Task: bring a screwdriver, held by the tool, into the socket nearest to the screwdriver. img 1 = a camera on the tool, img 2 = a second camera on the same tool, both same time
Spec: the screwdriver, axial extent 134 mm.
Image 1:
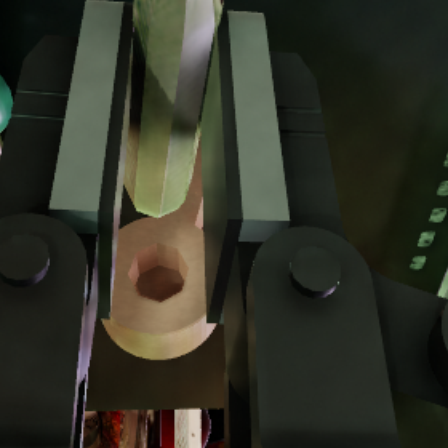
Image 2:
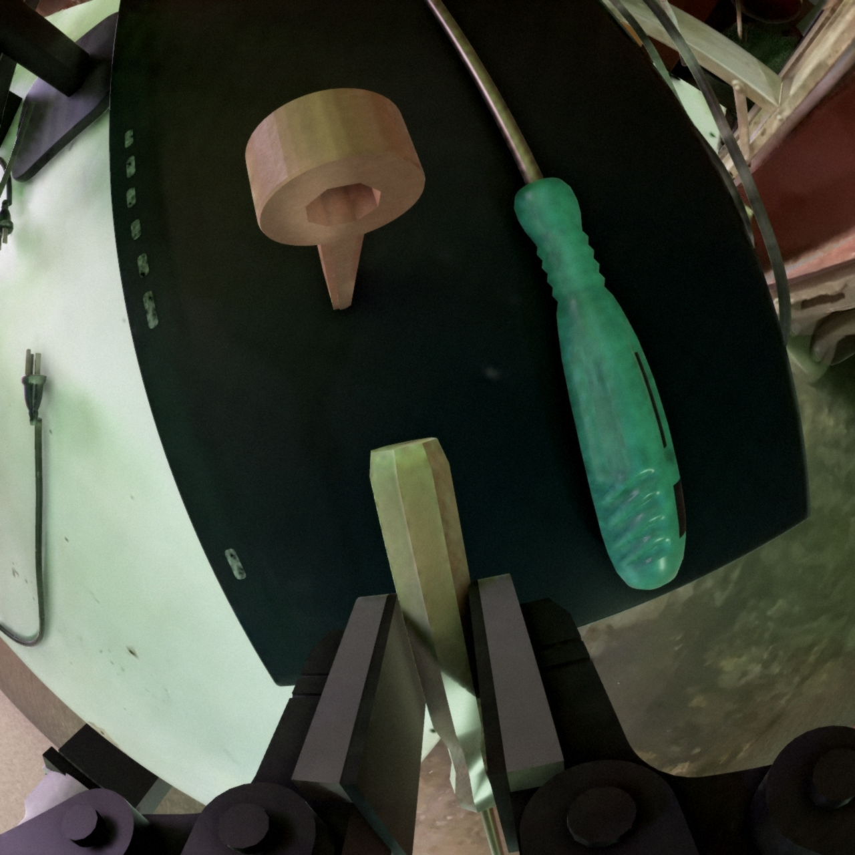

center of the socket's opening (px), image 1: [158, 271]
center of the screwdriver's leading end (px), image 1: [155, 190]
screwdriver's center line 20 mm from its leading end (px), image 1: [162, 126]
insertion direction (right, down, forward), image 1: [-0.03, 0.63, 0.78]
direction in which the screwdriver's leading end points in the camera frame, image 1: [-0.12, 0.60, 0.79]
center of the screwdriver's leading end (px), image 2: [403, 444]
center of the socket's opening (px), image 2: [343, 206]
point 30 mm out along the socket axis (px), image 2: [394, 378]
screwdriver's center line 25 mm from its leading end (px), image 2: [437, 601]
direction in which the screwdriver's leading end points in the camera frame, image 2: [-0.20, -0.98, -0.04]
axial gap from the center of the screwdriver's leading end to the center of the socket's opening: 40 mm
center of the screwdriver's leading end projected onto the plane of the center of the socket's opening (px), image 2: [330, 199]
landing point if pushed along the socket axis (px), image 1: [163, 288]

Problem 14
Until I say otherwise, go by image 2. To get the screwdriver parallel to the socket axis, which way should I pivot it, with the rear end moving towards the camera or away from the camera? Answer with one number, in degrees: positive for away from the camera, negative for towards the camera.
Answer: 1

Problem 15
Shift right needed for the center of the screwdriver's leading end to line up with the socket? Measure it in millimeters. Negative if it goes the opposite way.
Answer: 2

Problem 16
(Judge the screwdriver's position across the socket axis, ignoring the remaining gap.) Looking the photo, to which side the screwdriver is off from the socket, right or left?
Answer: Left

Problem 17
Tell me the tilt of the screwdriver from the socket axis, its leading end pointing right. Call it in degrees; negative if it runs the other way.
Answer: 6

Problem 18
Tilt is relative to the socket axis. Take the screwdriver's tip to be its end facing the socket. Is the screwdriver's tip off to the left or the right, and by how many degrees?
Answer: The right, 6°

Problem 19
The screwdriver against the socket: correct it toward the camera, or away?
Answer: away

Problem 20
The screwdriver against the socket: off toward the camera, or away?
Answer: toward the camera

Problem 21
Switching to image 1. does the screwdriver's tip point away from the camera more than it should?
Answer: yes

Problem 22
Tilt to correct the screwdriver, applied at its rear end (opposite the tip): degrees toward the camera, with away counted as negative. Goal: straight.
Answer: -2°
